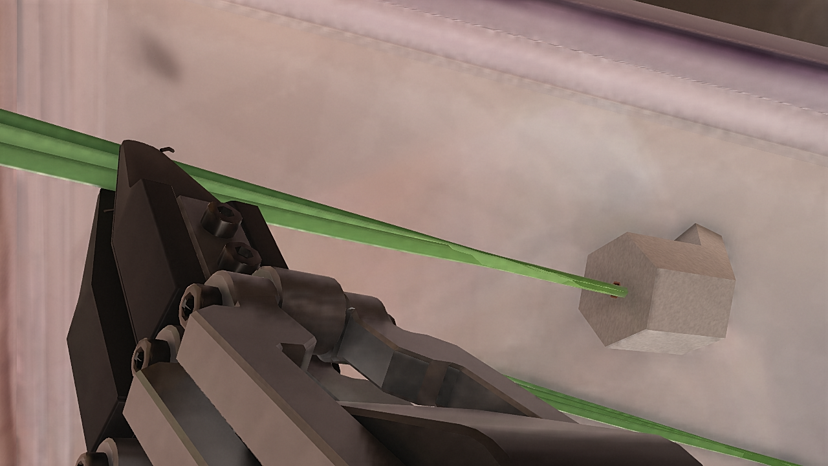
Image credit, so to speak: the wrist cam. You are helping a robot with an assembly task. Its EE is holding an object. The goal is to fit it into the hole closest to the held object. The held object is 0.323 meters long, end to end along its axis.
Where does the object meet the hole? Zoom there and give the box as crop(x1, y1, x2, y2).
crop(560, 250, 660, 350)
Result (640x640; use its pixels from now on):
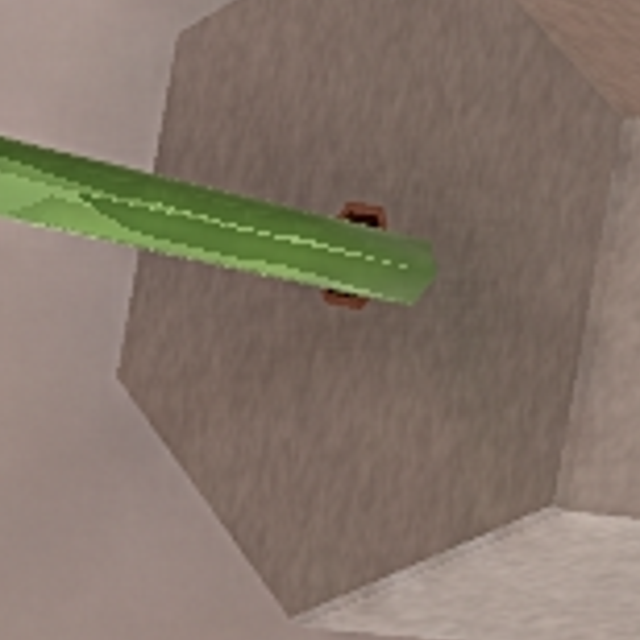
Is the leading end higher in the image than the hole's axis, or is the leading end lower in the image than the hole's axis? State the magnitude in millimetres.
lower, 0.5 mm
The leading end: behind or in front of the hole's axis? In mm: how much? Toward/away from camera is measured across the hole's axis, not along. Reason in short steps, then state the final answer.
Leading end at (417, 273), hole at (354, 255)
Gap along the axis ≈ 1.8 mm
Pushed straight in, it lands at (443, 277)
Its miss has a component of 91.1 px toward the viewer
Scale that way ≈ 13.81 px/mm
Offset = 91.1 / 13.81 = 6.6 mm
Answer: in front, 6.6 mm
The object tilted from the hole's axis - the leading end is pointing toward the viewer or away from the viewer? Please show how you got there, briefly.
If it were straight, the object would be seen about 47° from end-on
It's seen about 37° from end-on
Its back end leans 47 - 37 = 10° toward the viewer, so its leading end points away from the viewer
Answer: away
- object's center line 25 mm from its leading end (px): (98, 193)
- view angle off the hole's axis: 48°
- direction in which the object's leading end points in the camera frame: [0.77, 0.20, 0.61]
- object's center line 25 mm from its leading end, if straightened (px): (25, 221)
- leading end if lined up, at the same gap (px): (328, 252)
